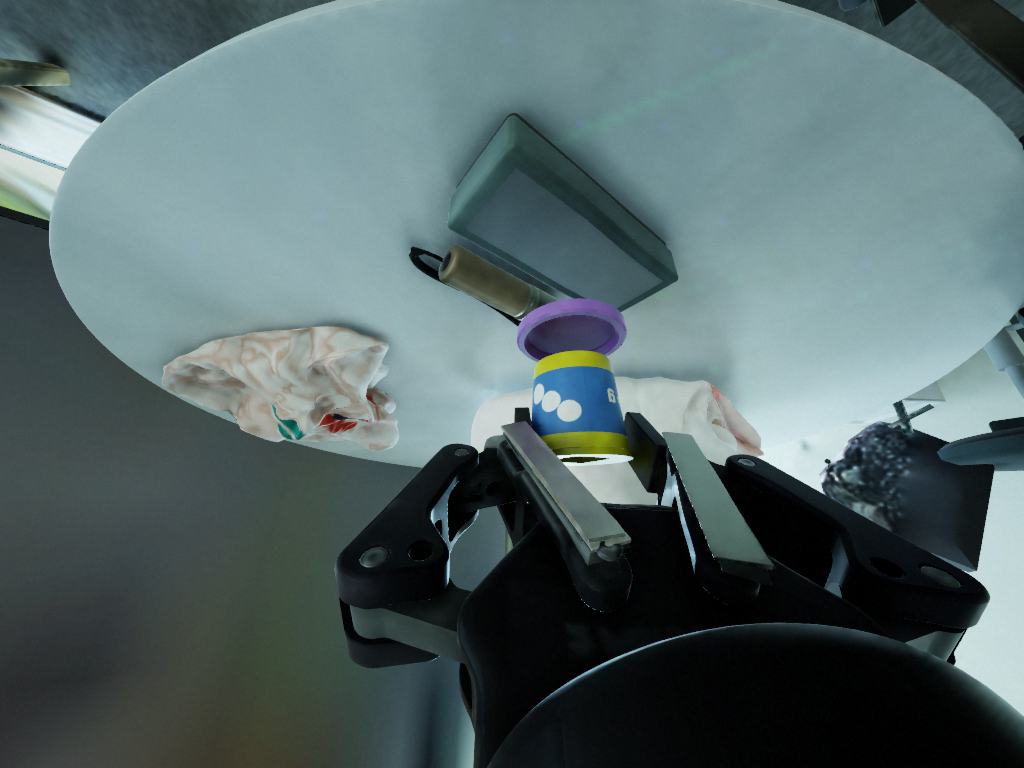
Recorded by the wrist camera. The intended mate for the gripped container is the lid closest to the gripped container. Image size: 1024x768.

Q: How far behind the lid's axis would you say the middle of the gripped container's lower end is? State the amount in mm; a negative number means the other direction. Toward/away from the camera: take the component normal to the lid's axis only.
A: +13

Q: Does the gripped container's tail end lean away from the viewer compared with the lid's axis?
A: yes

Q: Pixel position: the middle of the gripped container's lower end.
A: [571, 365]

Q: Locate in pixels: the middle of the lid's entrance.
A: [570, 342]

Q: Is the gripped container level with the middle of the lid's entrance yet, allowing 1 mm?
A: no

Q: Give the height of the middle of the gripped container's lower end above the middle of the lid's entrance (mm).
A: 6

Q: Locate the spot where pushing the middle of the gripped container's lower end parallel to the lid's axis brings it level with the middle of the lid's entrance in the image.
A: [571, 355]

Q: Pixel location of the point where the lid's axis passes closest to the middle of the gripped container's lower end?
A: [571, 353]
